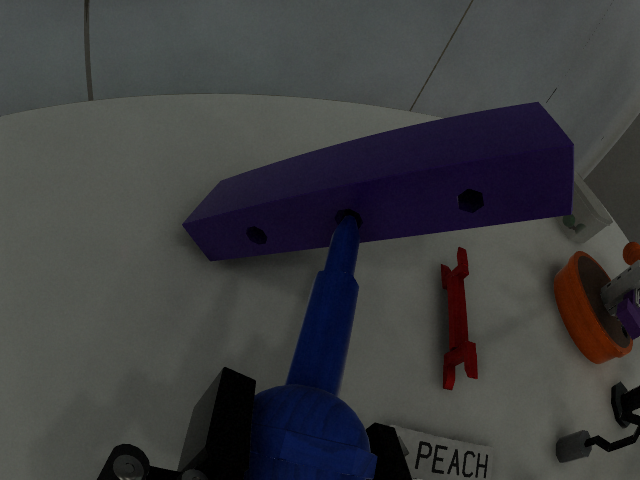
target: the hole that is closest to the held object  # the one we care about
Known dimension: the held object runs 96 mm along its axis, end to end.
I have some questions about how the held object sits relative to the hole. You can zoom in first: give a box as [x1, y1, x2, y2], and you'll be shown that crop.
[280, 170, 410, 300]
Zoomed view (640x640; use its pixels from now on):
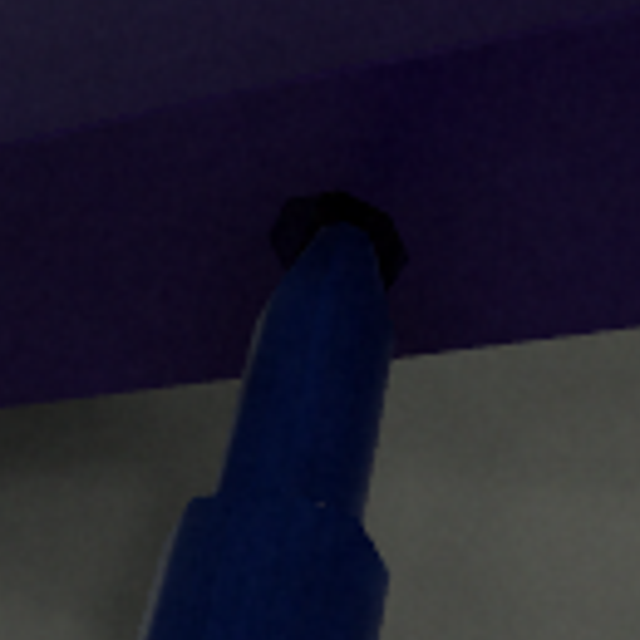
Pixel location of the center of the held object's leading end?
(344, 242)
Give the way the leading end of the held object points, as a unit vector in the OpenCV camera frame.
[0.21, -0.71, 0.67]
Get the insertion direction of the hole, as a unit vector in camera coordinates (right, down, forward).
[0.29, -0.67, 0.69]
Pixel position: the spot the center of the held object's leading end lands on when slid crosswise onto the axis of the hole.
(324, 284)
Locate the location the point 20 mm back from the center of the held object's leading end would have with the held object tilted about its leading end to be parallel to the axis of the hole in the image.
(274, 435)
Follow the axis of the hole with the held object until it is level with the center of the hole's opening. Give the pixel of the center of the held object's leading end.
(357, 205)
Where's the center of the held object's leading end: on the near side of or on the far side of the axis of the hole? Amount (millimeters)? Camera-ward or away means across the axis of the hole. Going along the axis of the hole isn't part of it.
near side, 4.6 mm
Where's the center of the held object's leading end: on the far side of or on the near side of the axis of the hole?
near side
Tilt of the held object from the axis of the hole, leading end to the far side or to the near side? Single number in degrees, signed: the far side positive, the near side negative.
-1
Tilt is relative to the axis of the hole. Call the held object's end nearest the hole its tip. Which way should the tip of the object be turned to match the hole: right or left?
Right
